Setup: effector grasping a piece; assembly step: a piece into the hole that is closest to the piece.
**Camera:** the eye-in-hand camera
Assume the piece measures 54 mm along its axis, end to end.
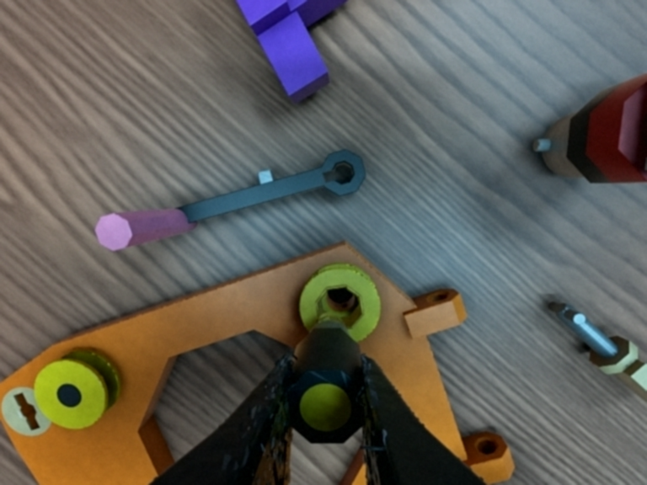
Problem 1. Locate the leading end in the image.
[330, 324]

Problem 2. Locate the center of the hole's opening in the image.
[339, 308]

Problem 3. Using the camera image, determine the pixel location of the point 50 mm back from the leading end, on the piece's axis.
[326, 399]

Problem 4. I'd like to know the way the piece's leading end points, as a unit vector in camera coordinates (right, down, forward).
[0.04, -0.15, 0.99]

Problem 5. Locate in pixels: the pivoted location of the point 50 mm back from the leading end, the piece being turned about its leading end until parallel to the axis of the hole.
[323, 398]

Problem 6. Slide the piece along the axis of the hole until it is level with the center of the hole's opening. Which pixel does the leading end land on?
[330, 320]

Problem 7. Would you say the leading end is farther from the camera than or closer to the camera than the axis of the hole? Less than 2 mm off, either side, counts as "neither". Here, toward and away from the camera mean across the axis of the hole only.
farther

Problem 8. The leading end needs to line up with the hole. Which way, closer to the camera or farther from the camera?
closer

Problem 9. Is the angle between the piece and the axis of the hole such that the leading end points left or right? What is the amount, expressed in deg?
left, 0.9°
